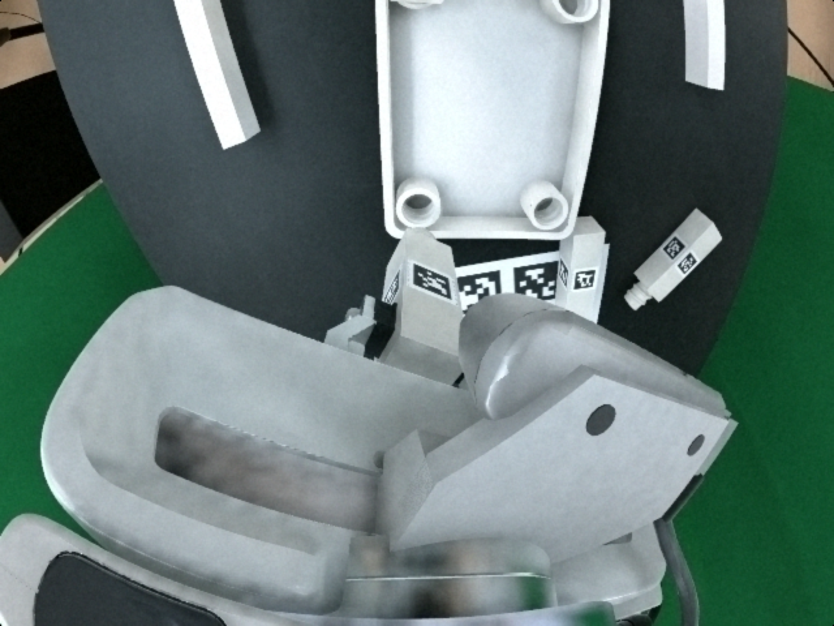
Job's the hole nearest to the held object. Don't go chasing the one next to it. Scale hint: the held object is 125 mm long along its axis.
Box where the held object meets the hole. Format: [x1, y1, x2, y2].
[330, 160, 530, 360]
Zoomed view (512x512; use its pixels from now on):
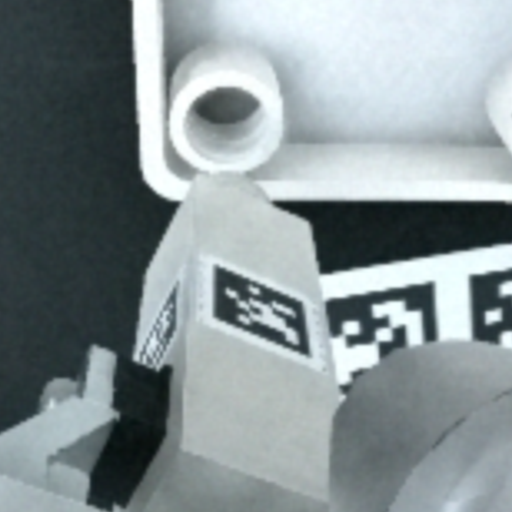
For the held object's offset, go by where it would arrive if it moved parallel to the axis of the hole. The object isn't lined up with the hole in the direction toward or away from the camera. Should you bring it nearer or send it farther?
Nearer
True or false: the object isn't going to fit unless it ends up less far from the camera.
True
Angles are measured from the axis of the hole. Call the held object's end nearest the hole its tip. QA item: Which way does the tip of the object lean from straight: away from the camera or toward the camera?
The tip leans 5° away from the camera.
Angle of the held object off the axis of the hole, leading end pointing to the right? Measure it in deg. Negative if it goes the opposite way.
1
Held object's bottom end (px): (226, 203)
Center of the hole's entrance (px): (226, 125)
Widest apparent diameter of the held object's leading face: 75 px
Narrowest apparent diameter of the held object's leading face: 68 px
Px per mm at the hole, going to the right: 3.5
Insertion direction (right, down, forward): [-0.03, -0.66, 0.75]
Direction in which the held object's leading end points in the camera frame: [0.00, -0.59, 0.81]
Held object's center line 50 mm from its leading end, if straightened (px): (233, 315)
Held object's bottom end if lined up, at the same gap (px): (229, 165)
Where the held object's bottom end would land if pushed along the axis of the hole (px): (223, 161)
